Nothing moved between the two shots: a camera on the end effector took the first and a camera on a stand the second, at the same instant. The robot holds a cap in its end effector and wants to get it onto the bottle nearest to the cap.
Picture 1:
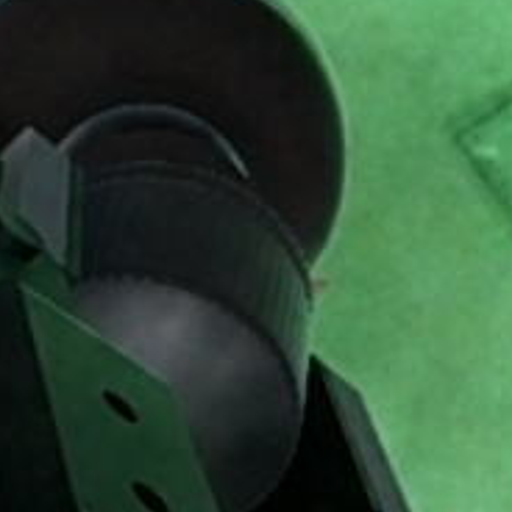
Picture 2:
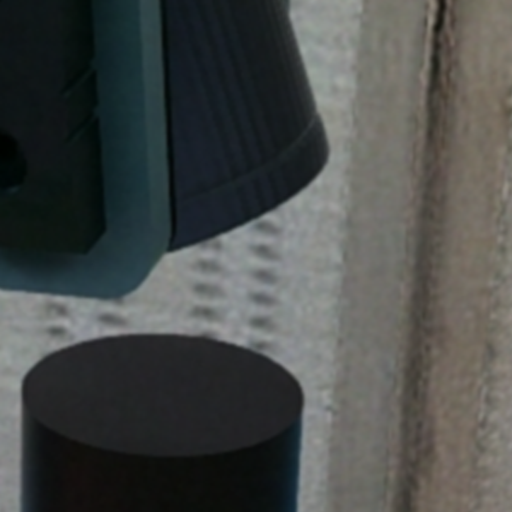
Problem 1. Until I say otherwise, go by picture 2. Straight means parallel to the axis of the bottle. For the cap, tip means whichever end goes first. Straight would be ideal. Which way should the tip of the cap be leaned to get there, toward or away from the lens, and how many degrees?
Away from the lens, 3°
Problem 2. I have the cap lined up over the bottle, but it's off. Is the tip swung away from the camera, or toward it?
Toward the camera.
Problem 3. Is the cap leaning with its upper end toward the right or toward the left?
Its upper end is leaning toward the left.
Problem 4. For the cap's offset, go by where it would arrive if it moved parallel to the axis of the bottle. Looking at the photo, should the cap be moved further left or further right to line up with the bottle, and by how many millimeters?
Further right, 1 mm
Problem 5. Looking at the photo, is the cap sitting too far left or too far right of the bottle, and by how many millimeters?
Too far left, 1 mm
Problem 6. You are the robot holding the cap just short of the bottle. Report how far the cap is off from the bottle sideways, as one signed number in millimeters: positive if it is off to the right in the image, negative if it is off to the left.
-1 mm
